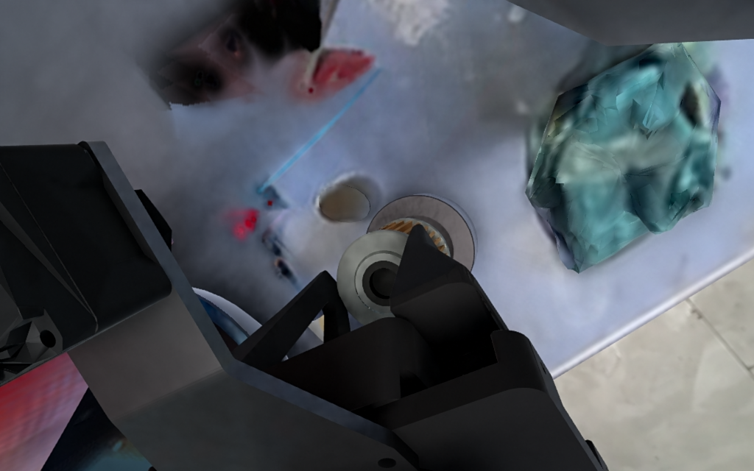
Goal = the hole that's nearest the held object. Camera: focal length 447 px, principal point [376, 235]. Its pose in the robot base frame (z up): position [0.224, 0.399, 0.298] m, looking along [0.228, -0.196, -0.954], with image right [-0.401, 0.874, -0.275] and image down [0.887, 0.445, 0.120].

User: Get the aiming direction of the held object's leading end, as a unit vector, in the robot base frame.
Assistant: [-0.02, -0.02, -1.00]
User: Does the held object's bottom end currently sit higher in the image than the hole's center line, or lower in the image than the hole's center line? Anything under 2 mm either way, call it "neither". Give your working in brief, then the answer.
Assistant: Leading end at [408, 259], hole at [417, 251]
Gap along the axis ≈ 45.3 mm
Pushed straight in, it lands at [423, 246]
Its miss has a component of 4.8 px toward the top of the picture
Scale that way ≈ 1.62 px/mm
Offset = 4.8 / 1.62 = 3.0 mm
Final answer: Higher
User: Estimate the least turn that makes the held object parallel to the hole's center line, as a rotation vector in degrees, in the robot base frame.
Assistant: [1, -1, 0]
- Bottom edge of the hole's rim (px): [416, 286]
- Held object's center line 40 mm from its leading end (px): [390, 278]
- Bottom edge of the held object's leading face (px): [408, 300]
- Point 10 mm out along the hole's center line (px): [414, 254]
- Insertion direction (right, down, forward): [0.28, -0.12, 0.95]
